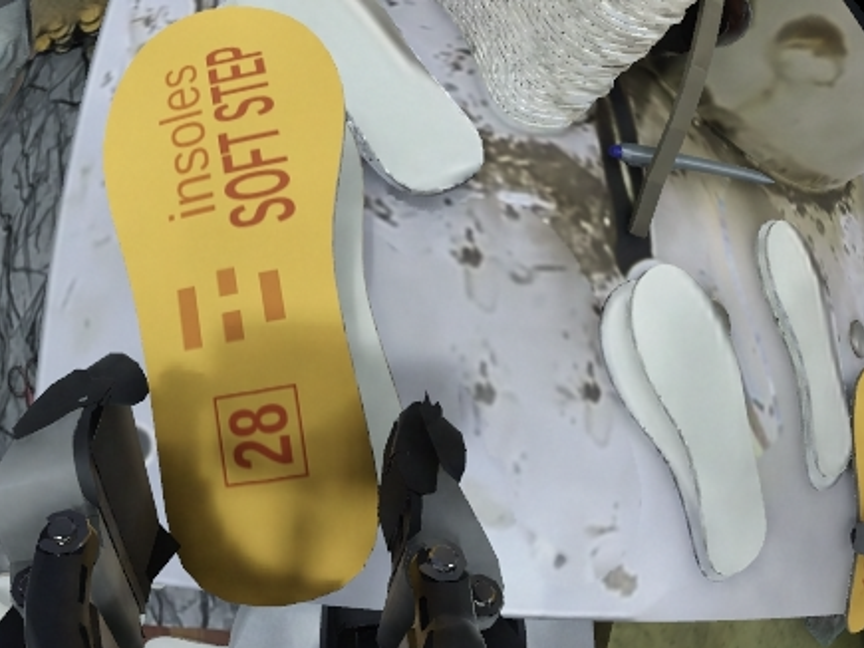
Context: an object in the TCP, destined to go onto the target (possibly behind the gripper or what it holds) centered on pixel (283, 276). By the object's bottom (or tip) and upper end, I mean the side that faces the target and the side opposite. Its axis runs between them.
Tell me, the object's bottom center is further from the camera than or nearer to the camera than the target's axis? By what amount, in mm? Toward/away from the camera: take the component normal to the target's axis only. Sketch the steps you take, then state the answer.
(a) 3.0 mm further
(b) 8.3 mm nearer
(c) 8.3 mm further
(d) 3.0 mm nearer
Bottom at (226, 251), target at (283, 276)
Gap along the axis ≈ 50.0 mm
Pushed straight on, it lands at (249, 296)
Its miss has a component of 7.7 px nearer to the camera
Scale that way ≈ 2.55 px/mm
Offset = 7.7 / 2.55 = 3.0 mm
So: d
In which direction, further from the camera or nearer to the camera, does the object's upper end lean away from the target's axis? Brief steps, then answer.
If it were straight, the object would be seen about 22° from end-on
It's seen about 26° from end-on
Its upper end leans 26 - 22 = 4° further from the camera, so its bottom points nearer to the camera
So: further
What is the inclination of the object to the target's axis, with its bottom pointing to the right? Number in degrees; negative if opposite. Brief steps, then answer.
Bottom at (226, 251)
10 mm back along its center line: (217, 237)
If it were straight, that would be at (219, 238)
The difference has a component of 2.1 px to the left
At about 3.82 px/mm, that's 2.1 / 3.82 = 0.5 mm
Its upper end leans asin(0.5 / 10) = 3° that way, so its bottom points to the right
So: 3
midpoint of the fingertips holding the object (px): (270, 418)
